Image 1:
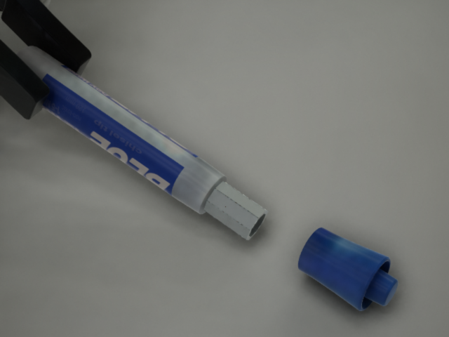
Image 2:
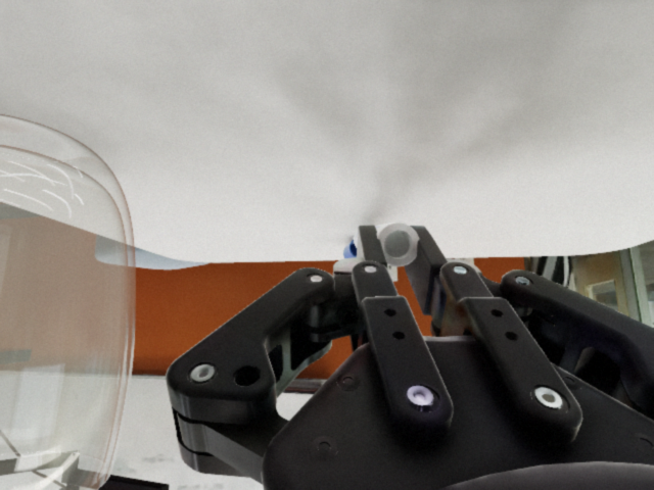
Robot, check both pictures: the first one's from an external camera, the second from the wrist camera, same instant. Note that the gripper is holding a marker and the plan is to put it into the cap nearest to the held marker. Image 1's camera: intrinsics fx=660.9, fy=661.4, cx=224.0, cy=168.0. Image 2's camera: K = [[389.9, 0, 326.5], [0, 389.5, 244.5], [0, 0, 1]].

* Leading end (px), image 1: (257, 225)
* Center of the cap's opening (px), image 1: (311, 248)
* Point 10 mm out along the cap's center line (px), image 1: (286, 234)
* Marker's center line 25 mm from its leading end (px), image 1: (199, 185)
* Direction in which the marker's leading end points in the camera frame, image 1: [0.80, 0.54, -0.26]
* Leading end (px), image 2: (362, 239)
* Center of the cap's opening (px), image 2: (359, 247)
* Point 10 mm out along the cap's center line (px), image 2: (362, 244)
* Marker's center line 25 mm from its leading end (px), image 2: (367, 240)
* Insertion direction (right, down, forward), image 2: [-0.08, 0.21, 0.98]
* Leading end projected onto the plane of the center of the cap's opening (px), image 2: (357, 245)
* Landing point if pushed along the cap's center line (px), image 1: (308, 254)
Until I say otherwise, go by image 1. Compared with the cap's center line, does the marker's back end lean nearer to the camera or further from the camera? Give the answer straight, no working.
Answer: Nearer
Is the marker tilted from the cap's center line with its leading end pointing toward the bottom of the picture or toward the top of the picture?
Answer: Down
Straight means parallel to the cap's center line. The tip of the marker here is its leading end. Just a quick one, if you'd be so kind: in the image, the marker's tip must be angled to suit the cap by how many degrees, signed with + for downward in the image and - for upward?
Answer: -5°
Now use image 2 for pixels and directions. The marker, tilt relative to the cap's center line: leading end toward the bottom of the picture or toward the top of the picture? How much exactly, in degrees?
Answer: Up, 14°
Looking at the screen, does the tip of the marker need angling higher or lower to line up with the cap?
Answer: Lower
